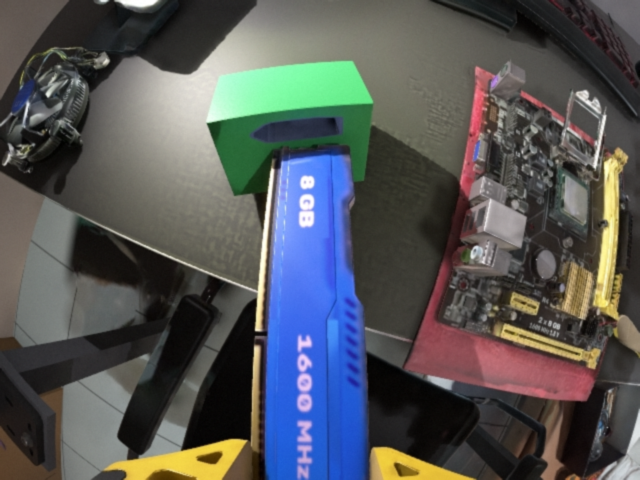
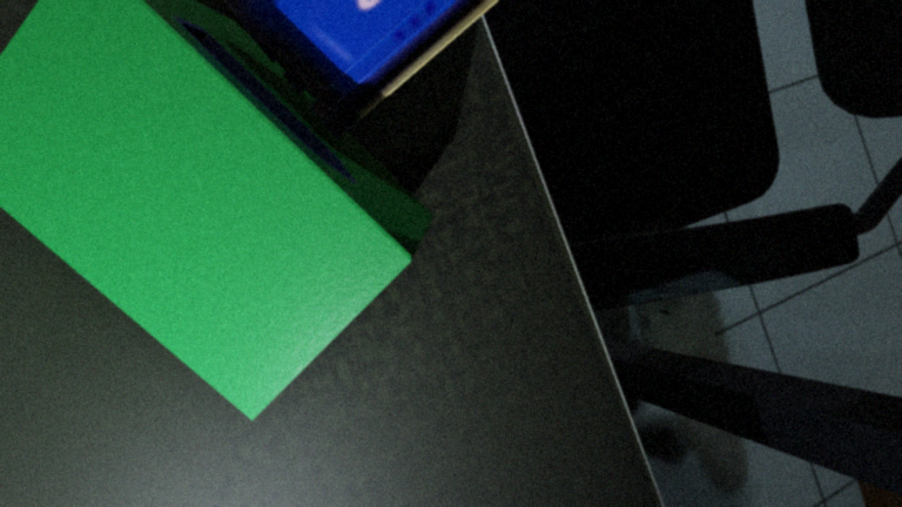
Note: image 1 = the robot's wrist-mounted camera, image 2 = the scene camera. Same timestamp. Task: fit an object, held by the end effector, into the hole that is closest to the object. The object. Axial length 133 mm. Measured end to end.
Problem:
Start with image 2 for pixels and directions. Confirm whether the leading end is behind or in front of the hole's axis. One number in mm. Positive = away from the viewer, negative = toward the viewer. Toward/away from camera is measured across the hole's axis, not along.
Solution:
9.8

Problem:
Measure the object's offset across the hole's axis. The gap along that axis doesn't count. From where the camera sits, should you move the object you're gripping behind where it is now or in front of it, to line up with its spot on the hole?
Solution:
In front
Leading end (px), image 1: (311, 148)
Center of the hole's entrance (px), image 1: (296, 129)
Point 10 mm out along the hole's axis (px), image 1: (298, 144)
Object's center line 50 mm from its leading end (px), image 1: (309, 250)
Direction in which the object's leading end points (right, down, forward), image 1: [-0.01, -0.87, 0.49]
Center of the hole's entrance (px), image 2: (273, 104)
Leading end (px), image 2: (281, 72)
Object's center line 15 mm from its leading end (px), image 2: (339, 19)
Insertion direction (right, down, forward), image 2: [-0.70, 0.69, 0.18]
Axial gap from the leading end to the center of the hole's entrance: 3.7 mm
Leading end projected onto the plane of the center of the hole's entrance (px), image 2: (269, 86)
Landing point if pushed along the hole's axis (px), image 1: (310, 143)

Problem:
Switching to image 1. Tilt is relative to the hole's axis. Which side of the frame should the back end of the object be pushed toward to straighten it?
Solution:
Right

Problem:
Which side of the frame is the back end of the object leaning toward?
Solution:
Left
